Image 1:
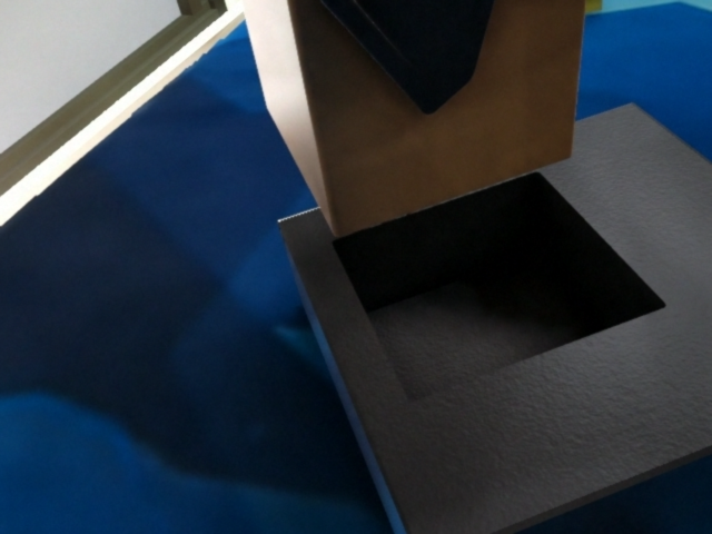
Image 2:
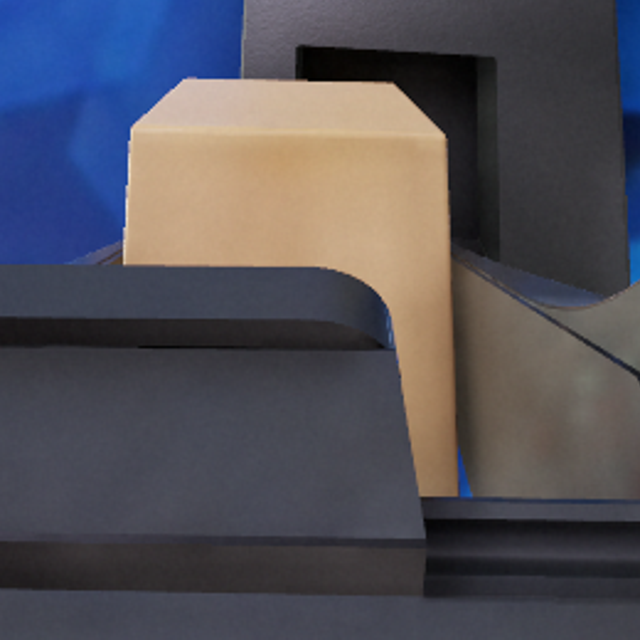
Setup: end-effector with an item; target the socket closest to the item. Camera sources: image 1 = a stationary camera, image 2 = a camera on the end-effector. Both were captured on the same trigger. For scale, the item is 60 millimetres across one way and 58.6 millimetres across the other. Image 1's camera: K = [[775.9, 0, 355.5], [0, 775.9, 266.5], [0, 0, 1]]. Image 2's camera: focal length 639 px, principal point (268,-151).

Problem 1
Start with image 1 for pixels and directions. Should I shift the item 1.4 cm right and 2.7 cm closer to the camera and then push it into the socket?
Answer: Not yet. Swing the item's rear end 3° left and 4° farther from the camera, pivoting on its leading end. Then make that move, and slide it straight in.
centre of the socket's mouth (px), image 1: (482,270)
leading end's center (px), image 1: (408,132)
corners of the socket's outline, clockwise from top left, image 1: (330,241), (538,170), (668,306), (409,402)
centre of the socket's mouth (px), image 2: (393,158)
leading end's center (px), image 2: (287,198)
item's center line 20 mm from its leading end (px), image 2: (286,226)
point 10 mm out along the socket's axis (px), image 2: (396,168)
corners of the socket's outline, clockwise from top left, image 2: (296,44), (496,56), (500,283), (288,262)
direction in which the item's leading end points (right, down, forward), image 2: [0.03, 0.20, 0.98]
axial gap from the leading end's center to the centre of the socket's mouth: 2.6 cm
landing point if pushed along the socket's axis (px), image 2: (294,168)
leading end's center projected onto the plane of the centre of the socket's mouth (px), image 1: (420,212)
